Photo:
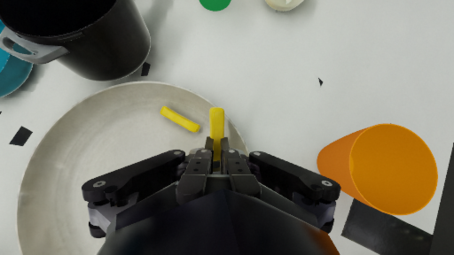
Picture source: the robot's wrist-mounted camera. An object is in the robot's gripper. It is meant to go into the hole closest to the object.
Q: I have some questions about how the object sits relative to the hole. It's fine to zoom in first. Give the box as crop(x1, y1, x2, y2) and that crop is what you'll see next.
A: crop(180, 70, 280, 170)
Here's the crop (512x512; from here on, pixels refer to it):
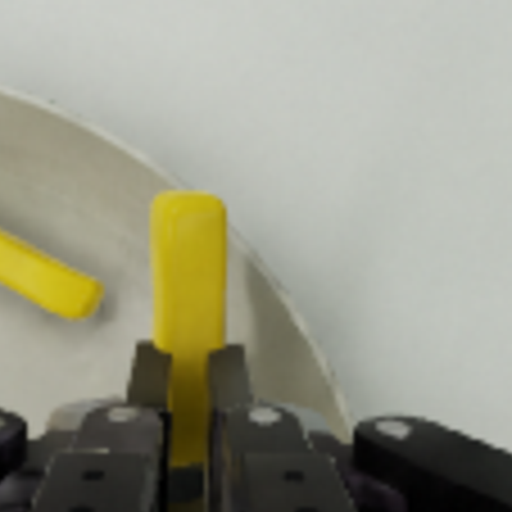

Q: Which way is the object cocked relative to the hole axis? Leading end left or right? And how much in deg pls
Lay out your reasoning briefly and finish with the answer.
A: Leading end at (182, 458)
50 mm back along its center line: (189, 213)
If it were straight, that would be at (161, 214)
The difference has a component of 28.3 px right
At about 5.43 px/mm, that's 28.3 / 5.43 = 5.2 mm
Its tail end leans asin(5.2 / 50) = 6° that way, so its leading end points left
Answer: 6° left

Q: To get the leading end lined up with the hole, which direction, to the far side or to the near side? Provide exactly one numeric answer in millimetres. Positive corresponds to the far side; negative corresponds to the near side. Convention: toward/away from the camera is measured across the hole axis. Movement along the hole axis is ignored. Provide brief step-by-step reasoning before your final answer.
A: Leading end at (182, 458), hole at (167, 486)
Gap along the axis ≈ 1.6 mm
Pushed straight in, it lands at (182, 465)
Its miss has a component of 19.3 px to the far side
Scale that way ≈ 2.48 px/mm
Offset = 19.3 / 2.48 = 7.8 mm
Answer: -7.8

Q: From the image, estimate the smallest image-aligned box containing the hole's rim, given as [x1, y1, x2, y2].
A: [127, 468, 205, 505]

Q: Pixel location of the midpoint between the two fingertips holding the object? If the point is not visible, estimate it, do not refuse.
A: (189, 390)

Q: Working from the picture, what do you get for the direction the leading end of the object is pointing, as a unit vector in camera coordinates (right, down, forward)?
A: [-0.05, 0.96, 0.28]

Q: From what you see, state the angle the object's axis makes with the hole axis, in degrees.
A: 6
